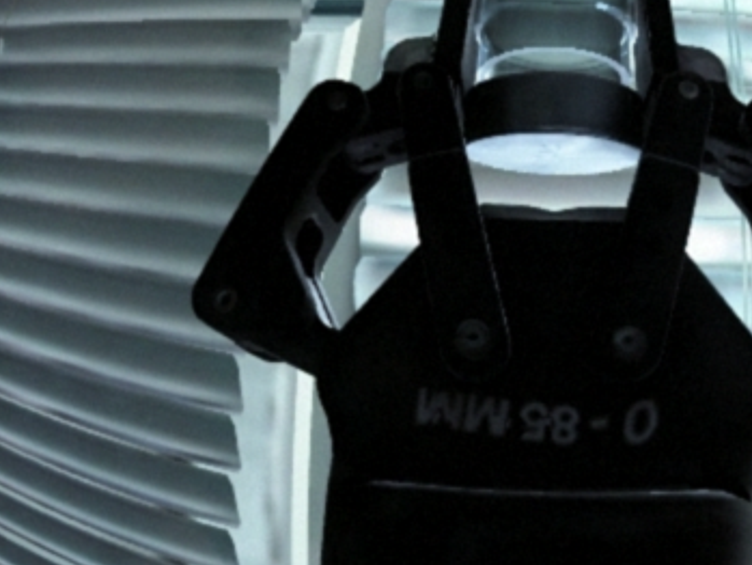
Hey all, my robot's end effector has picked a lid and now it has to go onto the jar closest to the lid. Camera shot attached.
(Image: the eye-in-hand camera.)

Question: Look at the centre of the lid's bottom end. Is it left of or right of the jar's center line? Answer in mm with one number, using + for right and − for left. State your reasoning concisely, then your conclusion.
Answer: Leading end at (554, 103), jar at (553, 82)
Gap along the axis ≈ 5.1 mm
Pushed straight on, it lands at (554, 84)
Its miss has a component of 1.5 px right
Scale that way ≈ 3.99 px/mm
Offset = 1.5 / 3.99 = 0.4 mm
Final answer: 0.4
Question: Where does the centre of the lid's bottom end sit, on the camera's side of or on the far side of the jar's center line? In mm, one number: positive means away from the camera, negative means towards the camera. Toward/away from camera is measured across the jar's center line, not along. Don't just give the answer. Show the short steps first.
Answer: Leading end at (554, 103), jar at (553, 82)
Gap along the axis ≈ 5.1 mm
Pushed straight on, it lands at (554, 84)
Its miss has a component of 1.5 px away from the camera
Scale that way ≈ 1.67 px/mm
Offset = 1.5 / 1.67 = 0.9 mm
Final answer: 0.9
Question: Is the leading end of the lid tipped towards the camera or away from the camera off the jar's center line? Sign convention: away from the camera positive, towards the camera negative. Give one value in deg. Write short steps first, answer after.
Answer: If it were straight, the lid would be seen about 67° from end-on
It's seen about 72° from end-on
Its rear end leans 72 - 67 = 5° away from the camera, so its leading end points towards the camera
Final answer: -5
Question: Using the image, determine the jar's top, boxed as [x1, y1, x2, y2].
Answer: [477, 46, 631, 112]
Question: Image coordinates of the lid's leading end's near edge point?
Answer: (555, 70)
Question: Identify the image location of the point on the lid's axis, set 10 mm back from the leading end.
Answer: (552, 142)
